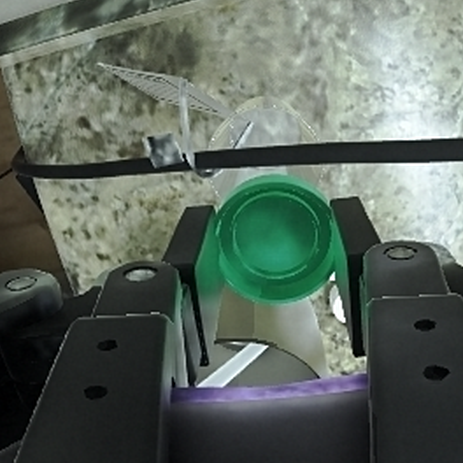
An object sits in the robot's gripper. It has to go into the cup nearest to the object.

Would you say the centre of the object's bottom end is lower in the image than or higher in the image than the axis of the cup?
higher
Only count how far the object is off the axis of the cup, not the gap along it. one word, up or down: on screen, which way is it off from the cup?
up
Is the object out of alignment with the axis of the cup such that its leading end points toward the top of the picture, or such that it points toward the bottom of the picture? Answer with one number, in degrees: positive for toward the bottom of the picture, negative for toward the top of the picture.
2
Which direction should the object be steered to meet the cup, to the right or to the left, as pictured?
It should be steered to the left.
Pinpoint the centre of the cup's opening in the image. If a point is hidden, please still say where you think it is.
(264, 164)
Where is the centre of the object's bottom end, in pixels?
(275, 232)
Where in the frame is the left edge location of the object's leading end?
(213, 232)
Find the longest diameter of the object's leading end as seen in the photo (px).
124
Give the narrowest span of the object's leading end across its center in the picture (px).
115
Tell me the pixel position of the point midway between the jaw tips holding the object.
(275, 241)
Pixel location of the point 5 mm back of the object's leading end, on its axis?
(275, 239)
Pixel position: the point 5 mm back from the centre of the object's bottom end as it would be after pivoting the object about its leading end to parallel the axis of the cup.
(275, 240)
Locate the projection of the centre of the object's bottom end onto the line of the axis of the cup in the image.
(263, 268)
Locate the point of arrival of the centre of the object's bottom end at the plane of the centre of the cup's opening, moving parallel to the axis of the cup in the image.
(271, 143)
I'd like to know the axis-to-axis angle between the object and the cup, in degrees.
2
